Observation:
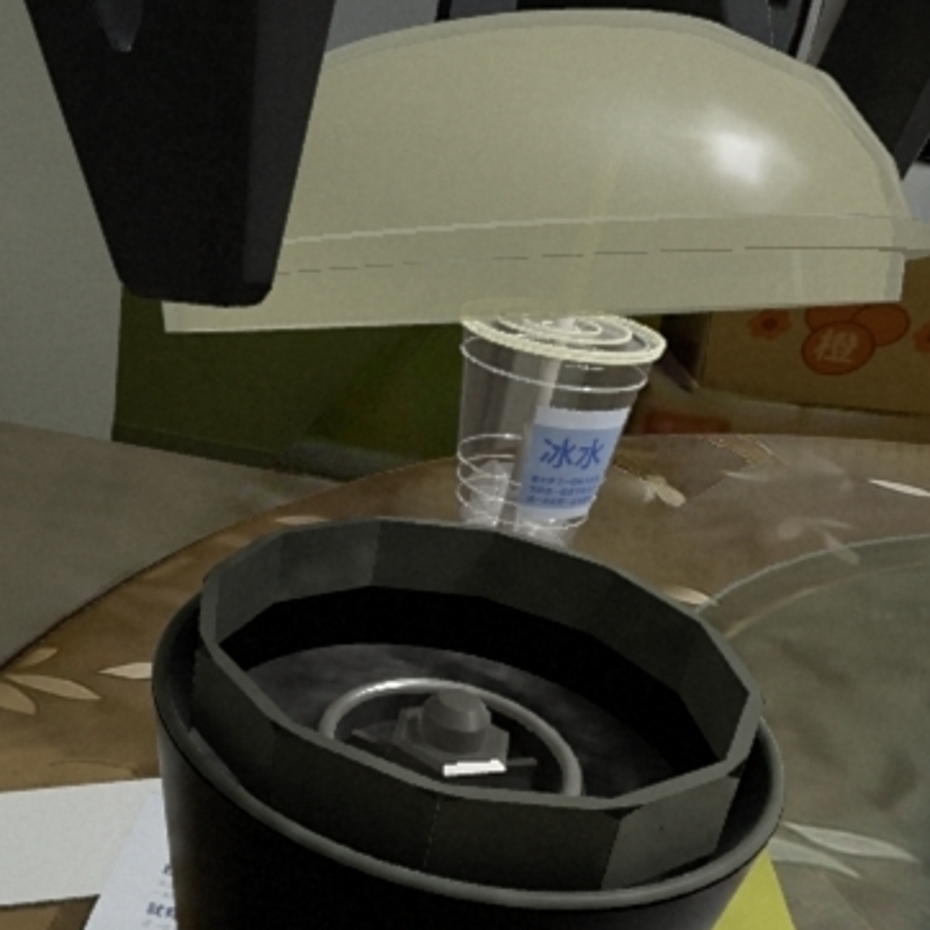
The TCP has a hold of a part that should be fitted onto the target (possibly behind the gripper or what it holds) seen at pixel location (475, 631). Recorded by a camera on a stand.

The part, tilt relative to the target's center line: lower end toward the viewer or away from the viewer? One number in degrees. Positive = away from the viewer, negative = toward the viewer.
-13

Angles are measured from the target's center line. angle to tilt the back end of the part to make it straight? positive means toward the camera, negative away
+13°

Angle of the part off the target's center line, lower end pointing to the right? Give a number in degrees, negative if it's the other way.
+12

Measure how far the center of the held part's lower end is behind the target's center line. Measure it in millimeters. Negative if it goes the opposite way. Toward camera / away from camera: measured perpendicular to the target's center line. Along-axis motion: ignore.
-3.5

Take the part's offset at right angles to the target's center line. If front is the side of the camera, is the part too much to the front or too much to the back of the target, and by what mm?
Too much to the front, 3.5 mm.
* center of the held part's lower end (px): [510, 317]
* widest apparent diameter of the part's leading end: 736 px
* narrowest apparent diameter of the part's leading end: 10 px
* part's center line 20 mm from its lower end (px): [509, 47]
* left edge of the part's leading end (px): [179, 332]
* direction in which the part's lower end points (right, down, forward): [0.04, 0.98, 0.18]
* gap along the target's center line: 29.6 mm
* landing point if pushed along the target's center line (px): [443, 643]
